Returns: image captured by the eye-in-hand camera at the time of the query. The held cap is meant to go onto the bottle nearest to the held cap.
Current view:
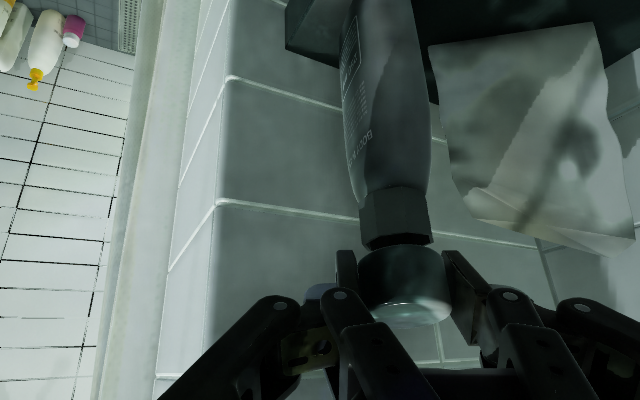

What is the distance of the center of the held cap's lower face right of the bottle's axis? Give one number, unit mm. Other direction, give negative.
-1.0

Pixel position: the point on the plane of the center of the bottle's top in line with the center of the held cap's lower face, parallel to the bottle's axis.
(396, 243)

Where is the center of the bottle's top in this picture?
(398, 243)

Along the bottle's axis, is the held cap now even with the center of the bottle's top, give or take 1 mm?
No

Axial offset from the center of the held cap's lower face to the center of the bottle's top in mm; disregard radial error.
8.0 mm

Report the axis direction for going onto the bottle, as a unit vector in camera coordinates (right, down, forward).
[-0.05, -0.91, 0.41]

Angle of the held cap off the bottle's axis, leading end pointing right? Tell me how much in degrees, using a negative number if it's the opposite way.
0

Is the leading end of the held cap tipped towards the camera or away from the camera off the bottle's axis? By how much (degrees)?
10° away

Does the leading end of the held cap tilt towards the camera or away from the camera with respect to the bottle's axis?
Away

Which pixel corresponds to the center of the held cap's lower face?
(398, 261)
